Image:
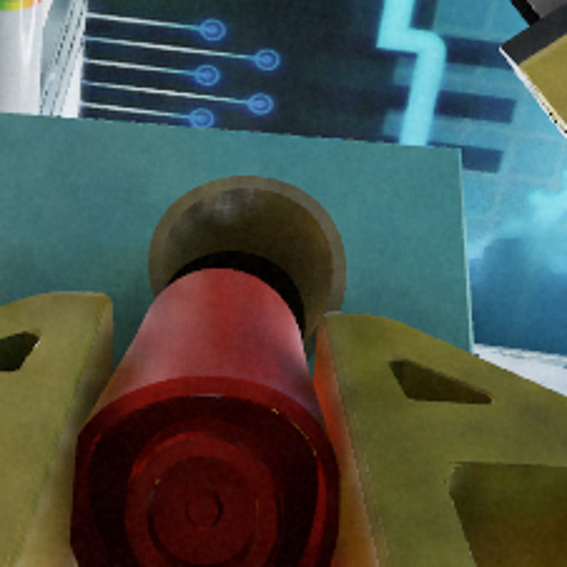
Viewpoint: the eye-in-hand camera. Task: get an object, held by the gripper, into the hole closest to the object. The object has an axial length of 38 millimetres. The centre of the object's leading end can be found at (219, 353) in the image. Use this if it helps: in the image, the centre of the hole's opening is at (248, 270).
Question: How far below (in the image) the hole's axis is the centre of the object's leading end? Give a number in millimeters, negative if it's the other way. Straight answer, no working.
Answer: 8.9

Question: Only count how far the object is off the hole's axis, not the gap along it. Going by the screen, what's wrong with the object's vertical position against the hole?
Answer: It's low

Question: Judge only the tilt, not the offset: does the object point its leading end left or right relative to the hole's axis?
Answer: right

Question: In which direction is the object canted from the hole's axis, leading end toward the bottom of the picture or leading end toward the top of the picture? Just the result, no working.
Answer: up

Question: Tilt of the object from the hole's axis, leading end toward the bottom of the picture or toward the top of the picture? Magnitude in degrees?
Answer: up, 26.1 degrees

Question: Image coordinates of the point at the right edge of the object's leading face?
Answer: (303, 356)

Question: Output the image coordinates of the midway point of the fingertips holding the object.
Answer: (206, 364)

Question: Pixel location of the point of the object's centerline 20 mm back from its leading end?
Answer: (212, 424)

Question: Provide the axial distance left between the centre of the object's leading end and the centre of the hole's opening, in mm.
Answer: 5.1 mm

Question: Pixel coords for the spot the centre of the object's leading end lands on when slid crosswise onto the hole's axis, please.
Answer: (252, 256)

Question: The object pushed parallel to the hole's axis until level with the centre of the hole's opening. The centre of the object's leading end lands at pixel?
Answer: (216, 365)
